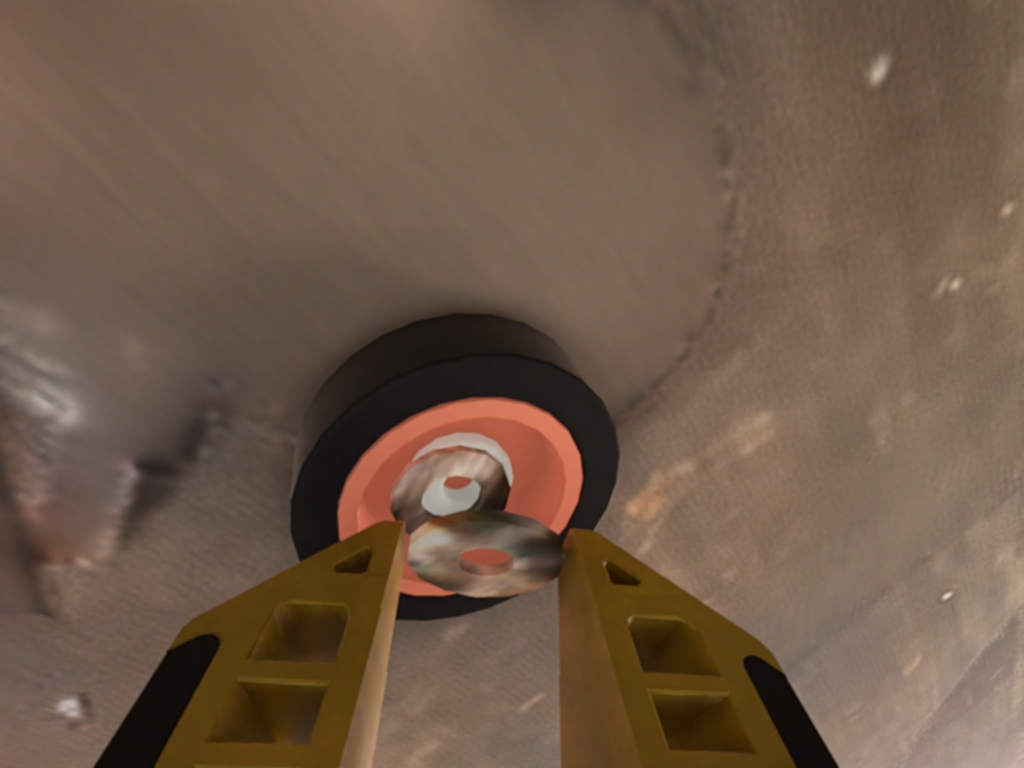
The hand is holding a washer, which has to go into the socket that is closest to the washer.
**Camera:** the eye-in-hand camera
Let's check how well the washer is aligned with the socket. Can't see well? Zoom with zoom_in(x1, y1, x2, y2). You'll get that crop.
zoom_in(190, 350, 590, 750)
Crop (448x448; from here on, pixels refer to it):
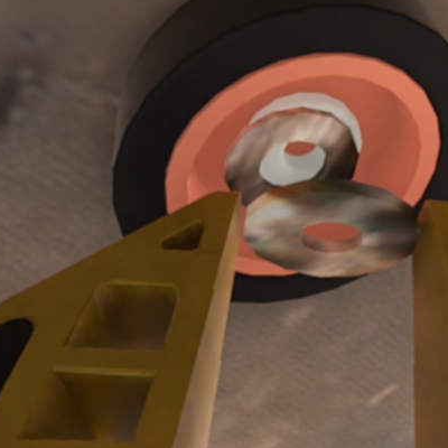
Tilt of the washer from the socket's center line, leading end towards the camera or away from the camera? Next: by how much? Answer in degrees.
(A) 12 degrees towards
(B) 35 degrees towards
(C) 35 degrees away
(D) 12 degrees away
A
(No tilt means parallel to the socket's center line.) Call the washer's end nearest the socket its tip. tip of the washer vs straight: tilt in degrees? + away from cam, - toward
-12°
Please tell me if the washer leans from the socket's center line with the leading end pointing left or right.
right
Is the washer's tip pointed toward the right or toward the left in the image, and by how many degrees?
Toward the right, 17°
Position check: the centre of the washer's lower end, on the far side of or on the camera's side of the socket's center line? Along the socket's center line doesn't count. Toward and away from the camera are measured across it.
far side
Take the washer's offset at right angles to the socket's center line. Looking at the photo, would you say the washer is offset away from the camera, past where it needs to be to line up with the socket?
Yes
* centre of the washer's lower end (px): (331, 225)
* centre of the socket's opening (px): (308, 175)
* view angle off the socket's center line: 43 degrees
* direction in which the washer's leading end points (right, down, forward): [0.00, -0.71, 0.70]
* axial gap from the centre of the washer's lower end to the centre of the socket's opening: 11.9 mm
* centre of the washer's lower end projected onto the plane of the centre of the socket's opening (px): (318, 179)
